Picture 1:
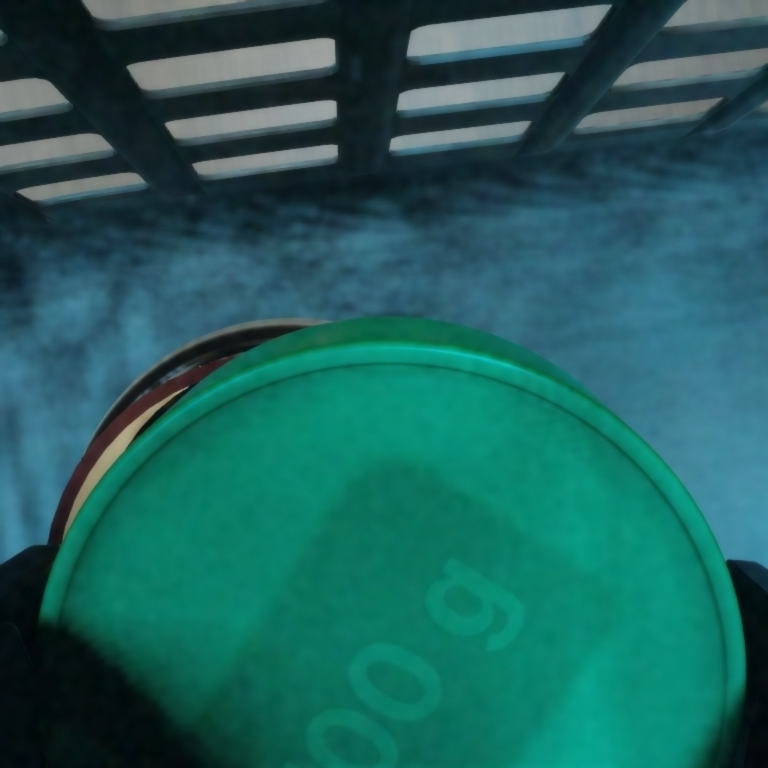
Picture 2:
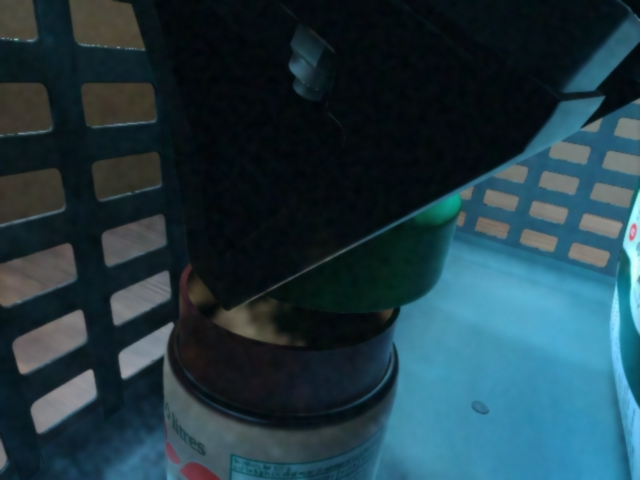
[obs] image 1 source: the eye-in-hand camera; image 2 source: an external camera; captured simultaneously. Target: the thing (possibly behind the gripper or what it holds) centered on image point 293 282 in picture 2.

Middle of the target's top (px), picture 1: (284, 587)
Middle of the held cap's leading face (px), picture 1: (388, 609)
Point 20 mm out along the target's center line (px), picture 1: (274, 647)
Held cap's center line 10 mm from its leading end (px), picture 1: (389, 649)
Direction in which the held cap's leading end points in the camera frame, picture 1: [0.00, -0.15, 0.99]
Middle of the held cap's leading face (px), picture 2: (324, 237)
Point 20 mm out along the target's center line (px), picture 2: (301, 213)
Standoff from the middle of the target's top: 10.0 mm
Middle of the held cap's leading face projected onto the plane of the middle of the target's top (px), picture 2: (320, 268)
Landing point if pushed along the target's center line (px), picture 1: (383, 583)
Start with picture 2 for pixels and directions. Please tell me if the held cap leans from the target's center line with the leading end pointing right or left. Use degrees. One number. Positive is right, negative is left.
-1
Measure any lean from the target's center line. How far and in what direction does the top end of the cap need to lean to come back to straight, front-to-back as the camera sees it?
6° away from the camera
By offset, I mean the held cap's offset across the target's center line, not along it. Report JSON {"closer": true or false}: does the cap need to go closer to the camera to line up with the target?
{"closer": true}
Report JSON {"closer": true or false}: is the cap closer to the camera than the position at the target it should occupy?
{"closer": false}
